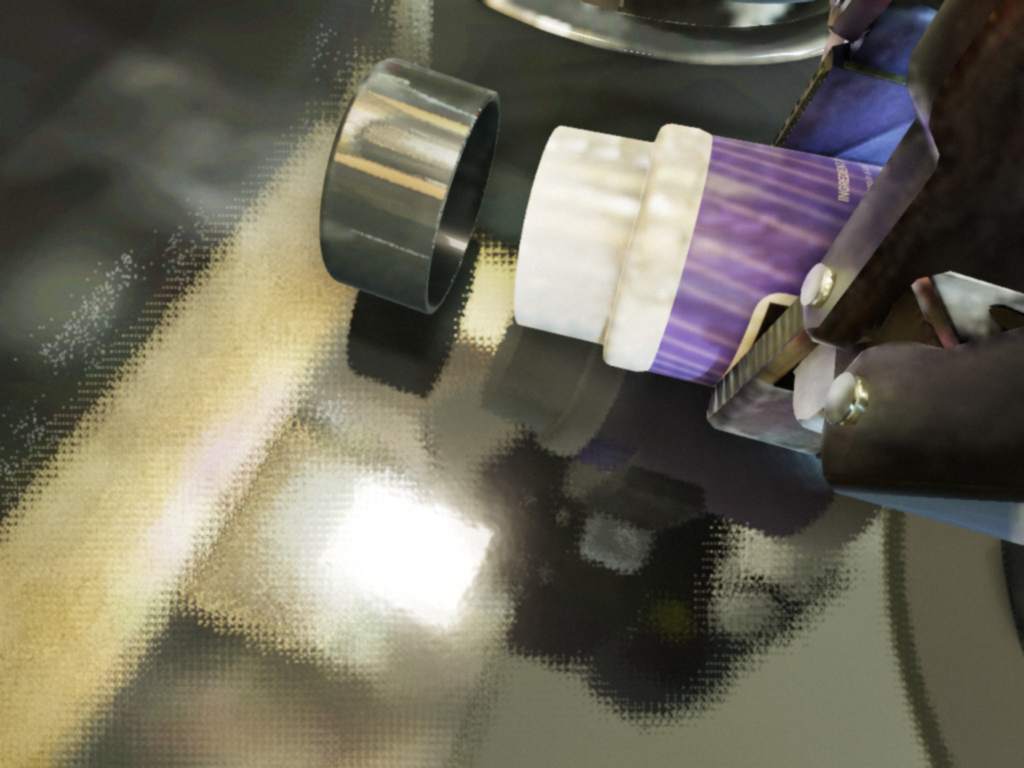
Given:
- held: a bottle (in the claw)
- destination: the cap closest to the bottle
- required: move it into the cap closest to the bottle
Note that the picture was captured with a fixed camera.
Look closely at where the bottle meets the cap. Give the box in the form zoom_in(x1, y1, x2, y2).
zoom_in(310, 0, 870, 560)
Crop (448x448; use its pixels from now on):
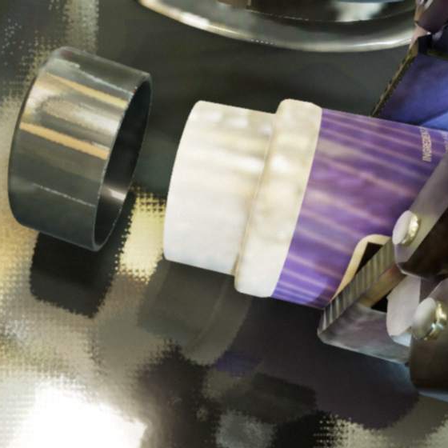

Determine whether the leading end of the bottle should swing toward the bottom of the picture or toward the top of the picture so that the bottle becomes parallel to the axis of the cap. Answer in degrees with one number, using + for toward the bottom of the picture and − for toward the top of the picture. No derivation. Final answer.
-7

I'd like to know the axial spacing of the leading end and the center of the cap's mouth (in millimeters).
15.6 mm

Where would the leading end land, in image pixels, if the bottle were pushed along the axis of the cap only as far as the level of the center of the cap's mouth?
(123, 162)

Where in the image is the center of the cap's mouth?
(123, 167)

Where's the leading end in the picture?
(183, 183)

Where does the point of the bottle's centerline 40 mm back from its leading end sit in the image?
(348, 219)

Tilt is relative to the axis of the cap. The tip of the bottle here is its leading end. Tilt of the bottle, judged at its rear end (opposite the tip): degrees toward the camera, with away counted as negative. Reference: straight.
7°

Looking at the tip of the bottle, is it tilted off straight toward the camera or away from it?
Away

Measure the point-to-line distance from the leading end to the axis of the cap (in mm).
1.8 mm
